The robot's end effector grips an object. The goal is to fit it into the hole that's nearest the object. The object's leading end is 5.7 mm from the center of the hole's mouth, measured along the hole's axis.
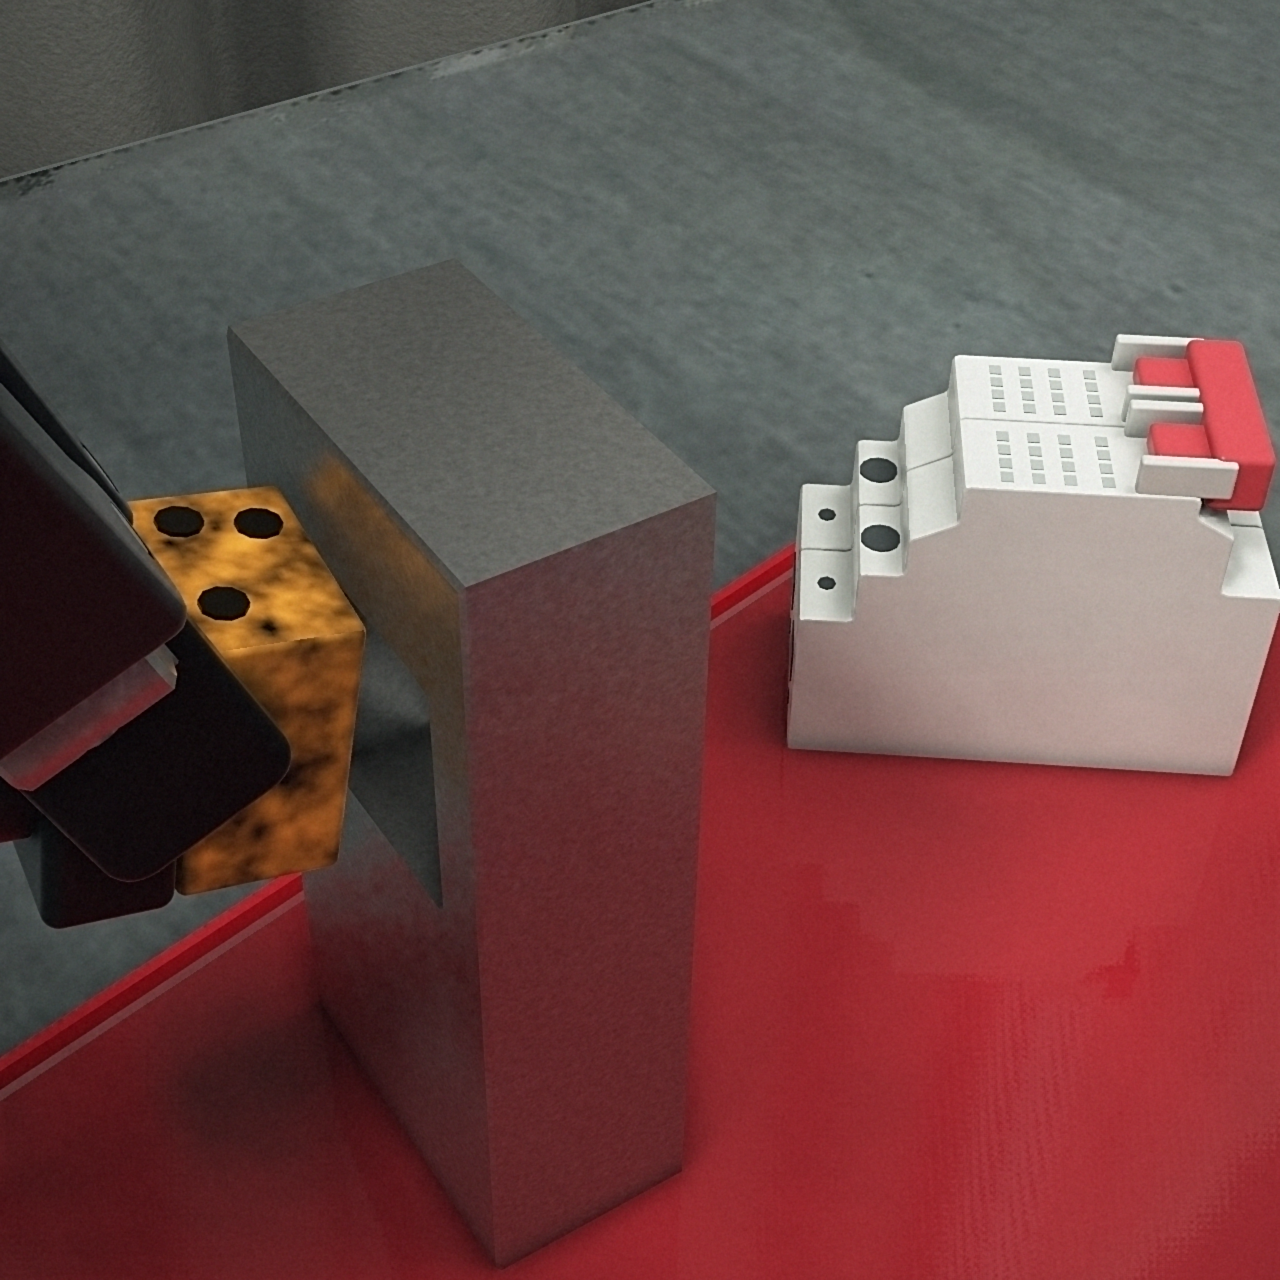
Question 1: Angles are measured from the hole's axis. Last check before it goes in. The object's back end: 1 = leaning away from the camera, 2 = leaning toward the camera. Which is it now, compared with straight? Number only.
2
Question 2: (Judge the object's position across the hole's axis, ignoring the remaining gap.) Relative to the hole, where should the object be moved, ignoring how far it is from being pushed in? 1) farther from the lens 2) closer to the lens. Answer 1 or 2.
1
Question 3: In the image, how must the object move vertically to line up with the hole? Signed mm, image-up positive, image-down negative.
-9 mm
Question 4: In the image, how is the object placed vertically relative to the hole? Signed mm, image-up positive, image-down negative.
+9 mm
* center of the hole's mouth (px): (375,731)
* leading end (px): (309,674)
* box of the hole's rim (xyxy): [305, 545, 443, 914]
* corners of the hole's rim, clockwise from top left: (305,545), (427,691), (443,914), (331,765)
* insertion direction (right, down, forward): [0.84, -0.34, 0.42]
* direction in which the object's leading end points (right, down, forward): [0.87, -0.14, 0.47]
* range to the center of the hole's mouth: 22.7 cm
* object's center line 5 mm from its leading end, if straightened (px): (268,690)
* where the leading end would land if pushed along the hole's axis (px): (356,656)
